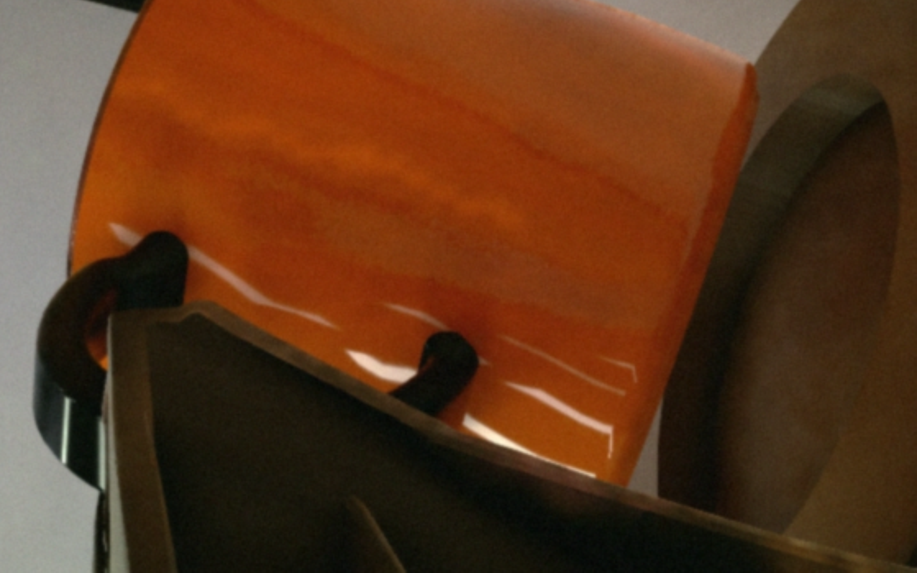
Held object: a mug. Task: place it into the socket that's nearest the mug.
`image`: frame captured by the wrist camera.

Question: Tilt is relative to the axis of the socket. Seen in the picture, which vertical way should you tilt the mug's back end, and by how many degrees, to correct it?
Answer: Down, 2°
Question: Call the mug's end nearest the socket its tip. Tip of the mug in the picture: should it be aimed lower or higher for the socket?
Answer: higher
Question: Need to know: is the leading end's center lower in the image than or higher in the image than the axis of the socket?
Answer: lower
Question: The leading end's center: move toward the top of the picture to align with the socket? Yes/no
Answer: yes
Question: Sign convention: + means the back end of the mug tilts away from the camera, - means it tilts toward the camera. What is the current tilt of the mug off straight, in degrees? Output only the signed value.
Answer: +15
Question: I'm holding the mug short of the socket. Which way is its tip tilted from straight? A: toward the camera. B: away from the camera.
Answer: A
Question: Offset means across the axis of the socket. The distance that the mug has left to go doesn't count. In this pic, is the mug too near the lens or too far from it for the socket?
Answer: Too near
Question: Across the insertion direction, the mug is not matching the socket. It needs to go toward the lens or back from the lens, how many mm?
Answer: Back from the lens, 4.7 mm.
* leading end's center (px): [682, 311]
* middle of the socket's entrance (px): [758, 324]
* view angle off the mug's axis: 88 deg
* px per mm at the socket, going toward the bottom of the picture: 6.0
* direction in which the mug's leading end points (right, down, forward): [0.92, 0.32, -0.20]
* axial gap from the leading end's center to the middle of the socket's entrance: 14.4 mm
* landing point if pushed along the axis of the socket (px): [765, 336]
